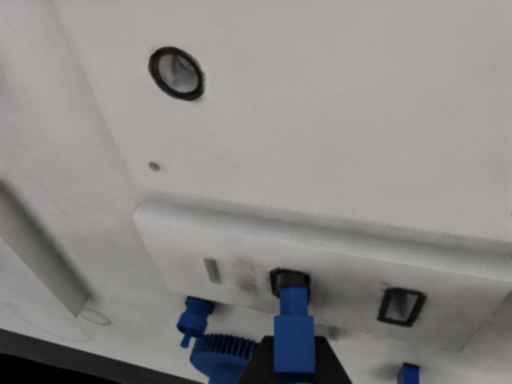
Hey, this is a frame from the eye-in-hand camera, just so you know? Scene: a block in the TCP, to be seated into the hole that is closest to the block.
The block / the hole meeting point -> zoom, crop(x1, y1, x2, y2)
crop(230, 224, 390, 384)
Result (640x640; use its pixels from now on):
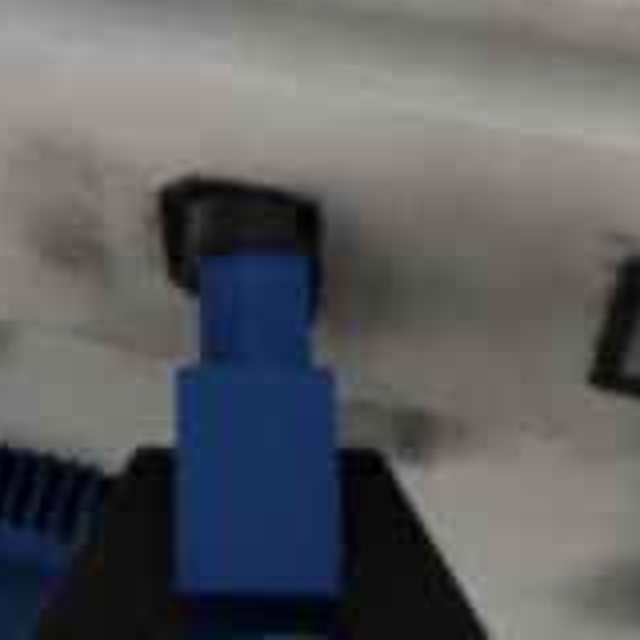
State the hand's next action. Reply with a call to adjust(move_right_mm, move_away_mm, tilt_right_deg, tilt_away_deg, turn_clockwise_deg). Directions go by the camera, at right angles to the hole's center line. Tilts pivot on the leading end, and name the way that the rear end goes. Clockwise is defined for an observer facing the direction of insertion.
adjust(-1.4, 2.3, -13, -8, 0)
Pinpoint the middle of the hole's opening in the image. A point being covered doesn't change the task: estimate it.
[242, 251]
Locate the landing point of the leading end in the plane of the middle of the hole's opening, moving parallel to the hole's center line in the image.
[261, 242]
